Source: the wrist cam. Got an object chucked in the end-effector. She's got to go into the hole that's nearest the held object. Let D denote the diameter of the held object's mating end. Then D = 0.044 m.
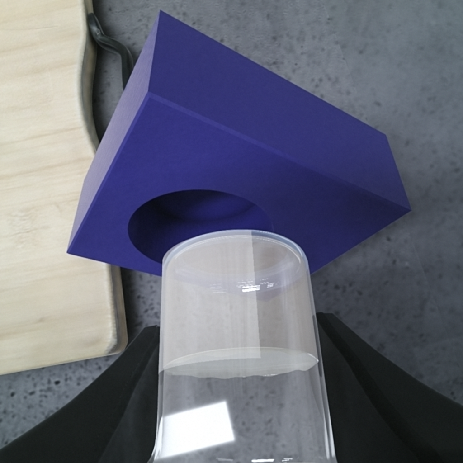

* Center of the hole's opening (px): [201, 236]
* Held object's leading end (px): [234, 255]
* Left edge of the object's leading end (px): [170, 257]
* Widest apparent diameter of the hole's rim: 146 px
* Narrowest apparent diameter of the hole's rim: 81 px
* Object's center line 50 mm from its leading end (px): [244, 435]
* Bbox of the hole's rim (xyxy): [127, 189, 273, 271]
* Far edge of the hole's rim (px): [203, 271]
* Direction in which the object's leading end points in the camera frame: [-0.04, -0.89, 0.45]
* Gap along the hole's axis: 6 mm
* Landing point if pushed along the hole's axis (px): [234, 239]
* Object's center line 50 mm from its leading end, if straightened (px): [240, 433]
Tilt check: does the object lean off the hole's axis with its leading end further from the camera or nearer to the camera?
Nearer
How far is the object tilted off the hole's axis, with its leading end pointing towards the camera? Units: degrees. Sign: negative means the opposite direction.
7
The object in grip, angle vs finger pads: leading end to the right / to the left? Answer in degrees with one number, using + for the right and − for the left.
0
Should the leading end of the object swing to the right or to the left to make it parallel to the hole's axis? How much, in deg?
Right, 2°
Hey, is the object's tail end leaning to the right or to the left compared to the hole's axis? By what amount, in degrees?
Right, 2°
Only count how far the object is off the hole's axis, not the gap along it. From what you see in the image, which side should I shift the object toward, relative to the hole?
The left
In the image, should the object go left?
Yes
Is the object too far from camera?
Yes
